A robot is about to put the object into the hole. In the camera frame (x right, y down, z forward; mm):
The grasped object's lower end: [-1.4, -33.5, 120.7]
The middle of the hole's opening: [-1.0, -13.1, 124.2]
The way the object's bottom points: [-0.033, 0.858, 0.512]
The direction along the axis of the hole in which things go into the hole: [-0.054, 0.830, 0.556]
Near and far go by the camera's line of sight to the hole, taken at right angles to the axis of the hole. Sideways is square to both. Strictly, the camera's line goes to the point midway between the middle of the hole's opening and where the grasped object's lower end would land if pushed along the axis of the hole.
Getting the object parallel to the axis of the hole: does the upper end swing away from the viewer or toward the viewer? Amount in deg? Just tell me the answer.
toward, 3°
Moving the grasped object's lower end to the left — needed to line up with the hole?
no
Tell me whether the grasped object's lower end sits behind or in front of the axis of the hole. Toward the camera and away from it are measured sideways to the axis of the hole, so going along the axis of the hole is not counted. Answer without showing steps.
behind
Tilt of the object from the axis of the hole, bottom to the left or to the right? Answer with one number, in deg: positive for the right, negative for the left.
+1
